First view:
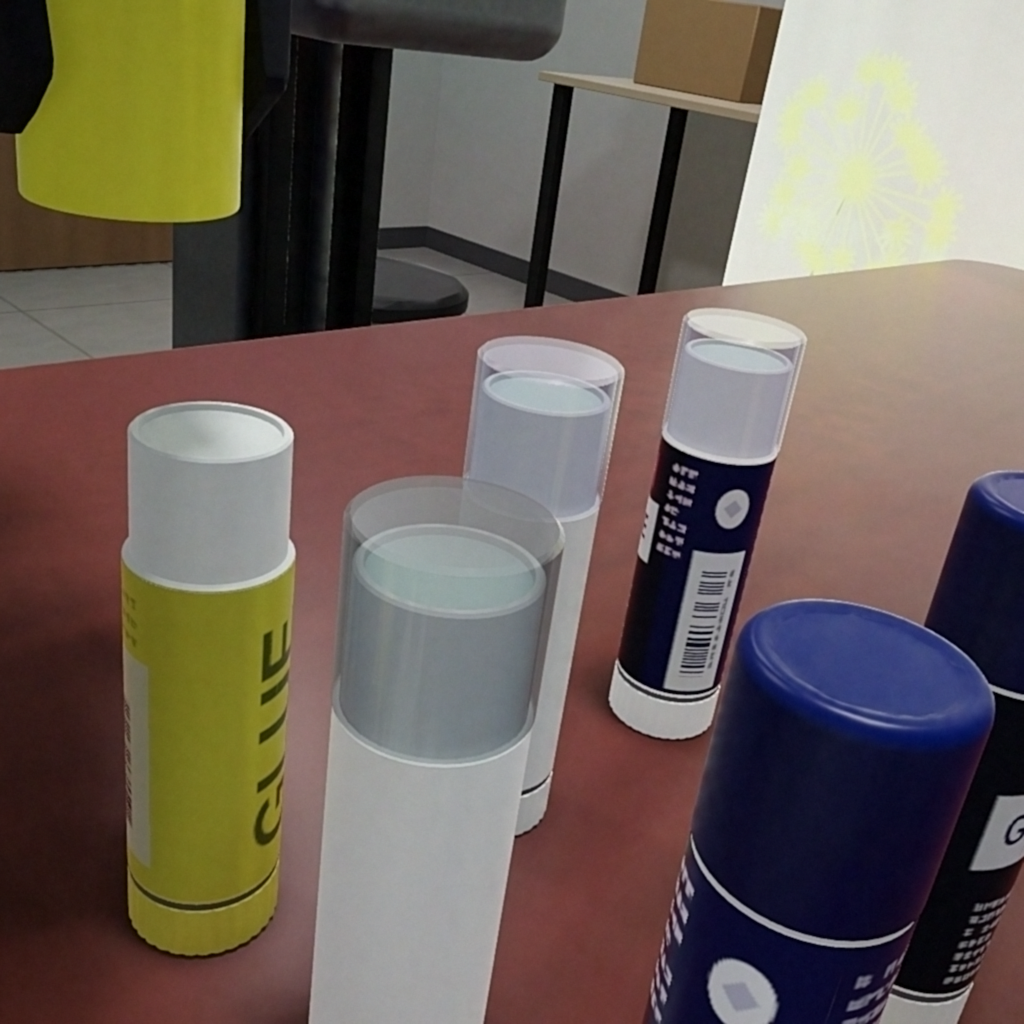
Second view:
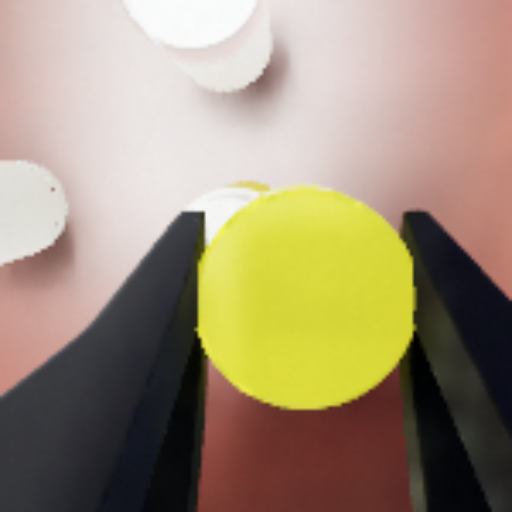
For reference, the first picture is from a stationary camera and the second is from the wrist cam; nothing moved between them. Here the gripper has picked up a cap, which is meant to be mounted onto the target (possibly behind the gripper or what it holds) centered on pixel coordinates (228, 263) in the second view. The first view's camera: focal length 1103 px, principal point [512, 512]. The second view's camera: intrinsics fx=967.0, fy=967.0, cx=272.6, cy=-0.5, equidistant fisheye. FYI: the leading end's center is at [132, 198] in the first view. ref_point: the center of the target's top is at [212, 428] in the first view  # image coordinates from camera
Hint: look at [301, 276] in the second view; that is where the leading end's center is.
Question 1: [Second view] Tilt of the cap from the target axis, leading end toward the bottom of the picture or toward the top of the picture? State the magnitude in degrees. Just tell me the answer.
0 deg
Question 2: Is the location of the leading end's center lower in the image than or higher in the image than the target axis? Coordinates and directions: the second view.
Higher
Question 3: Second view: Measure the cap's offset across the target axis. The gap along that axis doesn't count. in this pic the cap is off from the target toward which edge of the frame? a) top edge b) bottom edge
a
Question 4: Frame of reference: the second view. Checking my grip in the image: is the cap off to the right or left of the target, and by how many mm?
Right, 11.7 mm
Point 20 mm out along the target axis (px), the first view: [214, 288]
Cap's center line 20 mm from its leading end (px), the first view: [130, 18]
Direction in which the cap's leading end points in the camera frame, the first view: [-0.13, 0.90, 0.42]
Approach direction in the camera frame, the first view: [-0.13, 0.90, 0.42]
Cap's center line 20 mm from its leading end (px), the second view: [305, 295]
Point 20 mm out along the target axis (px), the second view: [221, 277]
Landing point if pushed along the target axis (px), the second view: [298, 253]
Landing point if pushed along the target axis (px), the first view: [135, 444]
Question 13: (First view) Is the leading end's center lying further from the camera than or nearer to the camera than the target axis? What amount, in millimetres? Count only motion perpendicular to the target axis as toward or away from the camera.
Nearer, 6.3 mm
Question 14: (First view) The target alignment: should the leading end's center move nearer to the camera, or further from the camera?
Further
